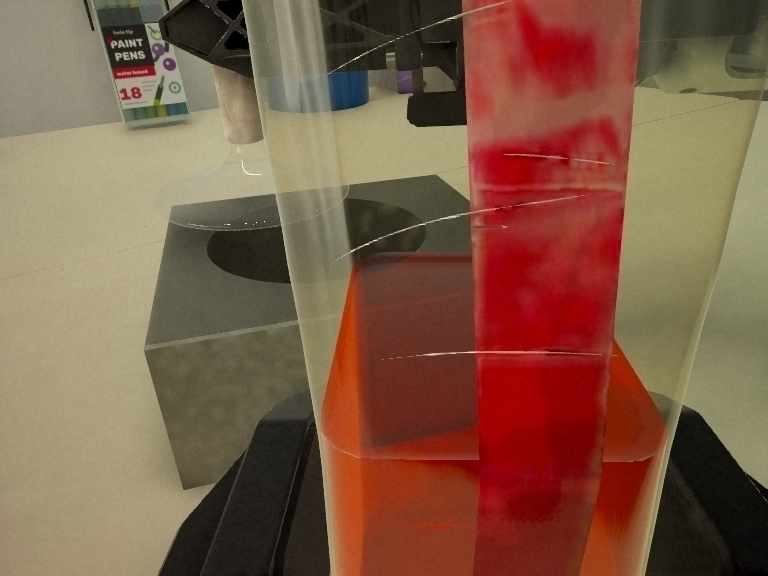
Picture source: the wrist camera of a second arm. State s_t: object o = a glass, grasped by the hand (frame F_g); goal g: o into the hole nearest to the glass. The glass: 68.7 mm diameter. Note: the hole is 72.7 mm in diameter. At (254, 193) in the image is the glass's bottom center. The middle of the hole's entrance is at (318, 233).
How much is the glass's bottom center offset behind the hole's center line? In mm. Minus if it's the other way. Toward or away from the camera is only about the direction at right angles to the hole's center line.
+24.4

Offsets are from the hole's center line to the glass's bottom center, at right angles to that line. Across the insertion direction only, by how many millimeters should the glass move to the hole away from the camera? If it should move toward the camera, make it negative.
-24.4 mm

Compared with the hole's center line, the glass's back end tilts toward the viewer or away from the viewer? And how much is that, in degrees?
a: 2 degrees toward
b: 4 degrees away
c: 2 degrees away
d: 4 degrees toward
a

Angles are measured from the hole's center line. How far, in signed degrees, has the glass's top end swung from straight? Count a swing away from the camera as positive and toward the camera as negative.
-2°

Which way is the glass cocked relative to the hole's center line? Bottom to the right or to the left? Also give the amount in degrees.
left, 1 degree

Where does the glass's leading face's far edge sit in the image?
(254, 164)

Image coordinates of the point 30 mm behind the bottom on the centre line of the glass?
(242, 107)

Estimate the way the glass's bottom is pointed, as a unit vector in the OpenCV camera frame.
[0.02, 0.87, 0.49]

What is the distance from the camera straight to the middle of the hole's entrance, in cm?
19.3 cm

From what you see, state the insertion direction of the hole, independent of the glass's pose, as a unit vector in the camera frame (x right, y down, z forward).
[0.04, 0.88, 0.47]

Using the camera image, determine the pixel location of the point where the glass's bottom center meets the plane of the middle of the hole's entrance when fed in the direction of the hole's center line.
(257, 215)
